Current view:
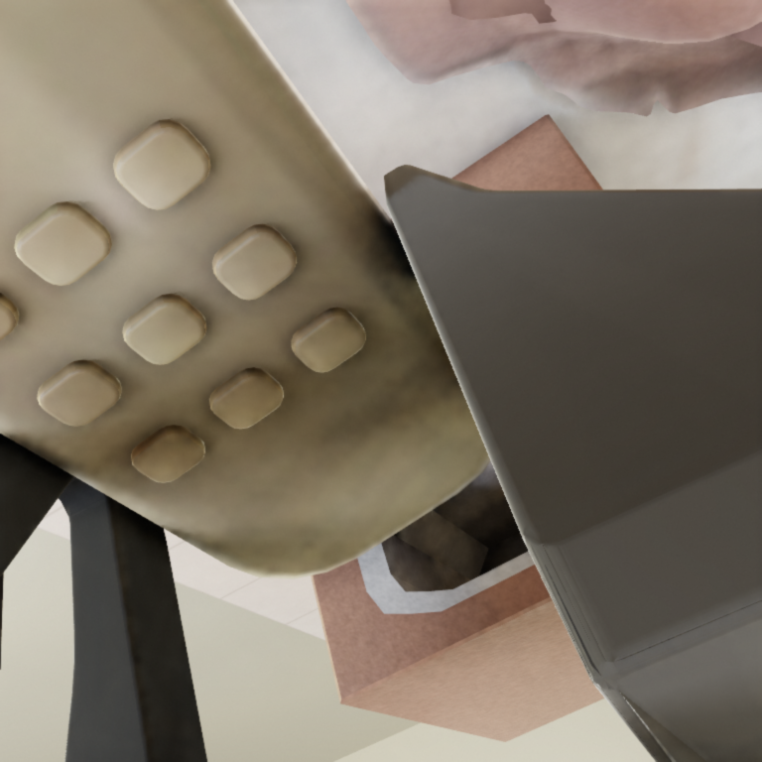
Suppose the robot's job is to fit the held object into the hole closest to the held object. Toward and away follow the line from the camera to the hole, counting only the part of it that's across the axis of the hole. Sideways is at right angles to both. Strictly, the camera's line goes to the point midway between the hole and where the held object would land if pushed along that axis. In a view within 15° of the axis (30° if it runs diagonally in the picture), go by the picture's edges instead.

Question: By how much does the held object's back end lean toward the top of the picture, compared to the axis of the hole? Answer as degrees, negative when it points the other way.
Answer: +4.9

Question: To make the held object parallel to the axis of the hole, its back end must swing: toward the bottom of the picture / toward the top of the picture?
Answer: down

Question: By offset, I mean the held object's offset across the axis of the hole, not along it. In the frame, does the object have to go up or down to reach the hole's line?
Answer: It has to go up in the frame.

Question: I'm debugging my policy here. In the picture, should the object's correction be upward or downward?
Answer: Upward

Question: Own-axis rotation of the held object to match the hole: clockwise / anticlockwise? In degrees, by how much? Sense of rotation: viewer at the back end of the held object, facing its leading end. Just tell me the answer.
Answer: 5.6° clockwise

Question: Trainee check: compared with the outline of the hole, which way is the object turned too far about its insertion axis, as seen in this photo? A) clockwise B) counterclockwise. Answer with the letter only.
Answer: B

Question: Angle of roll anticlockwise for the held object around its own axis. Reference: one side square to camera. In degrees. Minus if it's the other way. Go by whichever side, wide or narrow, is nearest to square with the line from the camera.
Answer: -20.7

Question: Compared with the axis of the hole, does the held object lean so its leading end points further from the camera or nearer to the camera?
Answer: nearer

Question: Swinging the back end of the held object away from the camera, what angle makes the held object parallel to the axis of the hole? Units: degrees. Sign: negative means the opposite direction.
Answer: -6.9

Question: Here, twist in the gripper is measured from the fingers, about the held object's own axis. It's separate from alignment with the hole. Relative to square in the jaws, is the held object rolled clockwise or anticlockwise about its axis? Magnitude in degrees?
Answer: 4.8° anticlockwise

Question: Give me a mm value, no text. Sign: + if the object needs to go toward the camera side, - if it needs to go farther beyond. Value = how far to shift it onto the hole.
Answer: 6.3
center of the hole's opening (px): [509, 485]
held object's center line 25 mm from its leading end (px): [293, 400]
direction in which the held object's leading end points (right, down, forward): [0.52, 0.55, 0.66]

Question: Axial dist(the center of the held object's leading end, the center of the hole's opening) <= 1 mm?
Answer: no
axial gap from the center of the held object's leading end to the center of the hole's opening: 12.2 mm
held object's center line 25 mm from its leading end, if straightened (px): [295, 425]
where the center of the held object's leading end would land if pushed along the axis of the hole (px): [437, 520]
